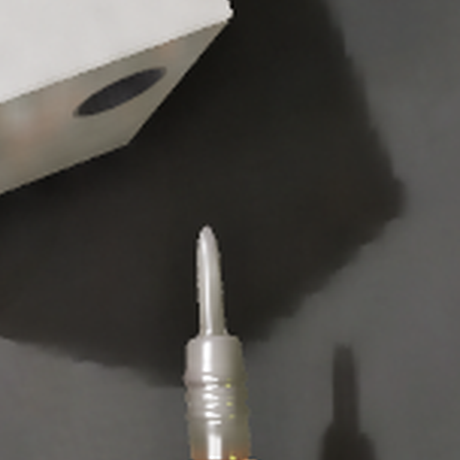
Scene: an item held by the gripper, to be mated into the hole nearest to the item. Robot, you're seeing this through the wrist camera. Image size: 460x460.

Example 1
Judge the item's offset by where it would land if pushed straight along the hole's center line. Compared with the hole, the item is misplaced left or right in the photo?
Right

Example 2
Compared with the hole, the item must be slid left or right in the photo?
Left

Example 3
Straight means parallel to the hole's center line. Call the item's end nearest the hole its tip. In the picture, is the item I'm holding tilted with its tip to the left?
No
